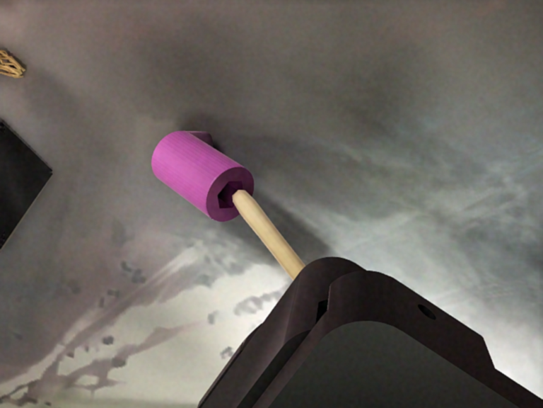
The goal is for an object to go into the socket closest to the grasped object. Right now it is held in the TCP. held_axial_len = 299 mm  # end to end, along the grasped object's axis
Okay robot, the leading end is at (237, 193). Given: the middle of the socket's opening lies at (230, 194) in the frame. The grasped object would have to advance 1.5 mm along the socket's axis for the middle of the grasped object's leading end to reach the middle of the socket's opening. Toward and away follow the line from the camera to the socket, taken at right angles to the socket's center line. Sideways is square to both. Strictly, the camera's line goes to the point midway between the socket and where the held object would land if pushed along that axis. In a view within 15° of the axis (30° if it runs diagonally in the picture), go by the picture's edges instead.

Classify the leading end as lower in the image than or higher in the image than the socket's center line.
higher
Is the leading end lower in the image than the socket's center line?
no
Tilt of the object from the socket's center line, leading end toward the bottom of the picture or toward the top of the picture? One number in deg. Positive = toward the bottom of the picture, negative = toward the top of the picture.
-13
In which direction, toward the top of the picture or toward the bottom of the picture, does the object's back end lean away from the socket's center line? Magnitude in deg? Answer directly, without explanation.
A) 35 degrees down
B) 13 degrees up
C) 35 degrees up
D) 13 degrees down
D
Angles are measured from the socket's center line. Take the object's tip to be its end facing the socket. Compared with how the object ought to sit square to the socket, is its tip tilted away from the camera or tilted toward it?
Away from the camera
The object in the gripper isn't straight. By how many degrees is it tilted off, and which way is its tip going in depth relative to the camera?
2°, tip away from the camera
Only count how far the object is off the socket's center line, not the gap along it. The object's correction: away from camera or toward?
Toward the camera.
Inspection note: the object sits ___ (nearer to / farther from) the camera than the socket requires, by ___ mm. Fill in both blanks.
Farther from, 1.0 mm
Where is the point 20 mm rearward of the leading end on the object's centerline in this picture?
(263, 227)
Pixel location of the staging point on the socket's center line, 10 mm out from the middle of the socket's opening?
(247, 206)
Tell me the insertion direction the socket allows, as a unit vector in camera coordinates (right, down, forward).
[-0.64, -0.42, 0.64]
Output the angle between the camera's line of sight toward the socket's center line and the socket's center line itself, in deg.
47
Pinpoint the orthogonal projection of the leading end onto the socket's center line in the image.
(233, 196)
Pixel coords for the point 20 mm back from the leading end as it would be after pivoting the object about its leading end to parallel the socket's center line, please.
(273, 218)
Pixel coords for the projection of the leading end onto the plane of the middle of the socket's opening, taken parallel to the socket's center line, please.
(234, 192)
